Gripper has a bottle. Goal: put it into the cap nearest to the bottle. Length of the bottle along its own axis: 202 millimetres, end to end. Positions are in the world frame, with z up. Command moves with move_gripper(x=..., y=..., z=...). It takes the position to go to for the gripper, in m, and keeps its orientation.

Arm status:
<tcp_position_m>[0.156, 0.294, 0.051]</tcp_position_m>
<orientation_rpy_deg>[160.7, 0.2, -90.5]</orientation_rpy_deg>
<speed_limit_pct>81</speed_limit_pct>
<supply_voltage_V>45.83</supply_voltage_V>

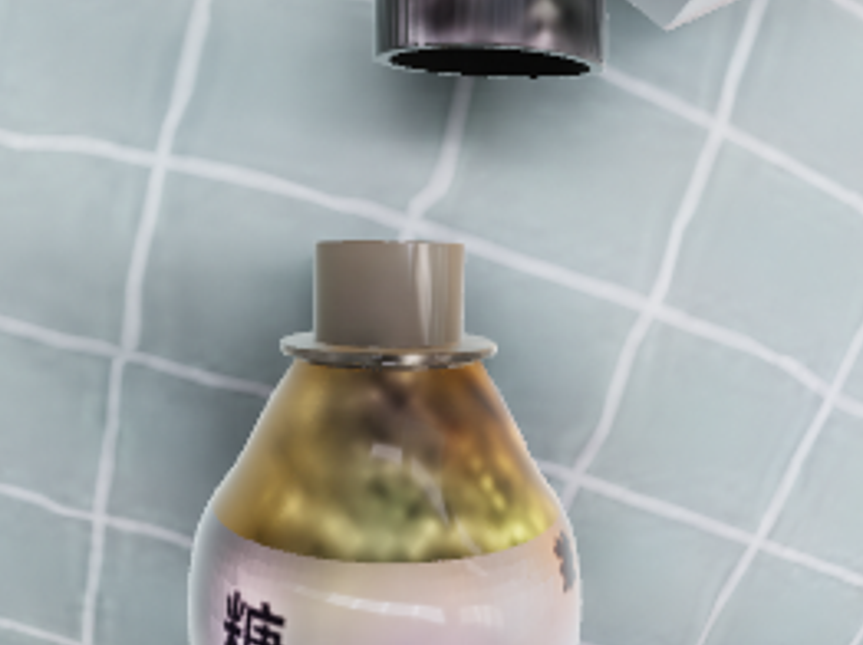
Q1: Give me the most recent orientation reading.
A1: [160.7, 0.2, -90.5]

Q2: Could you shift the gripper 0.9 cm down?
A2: move_gripper(x=0.156, y=0.294, z=0.042)
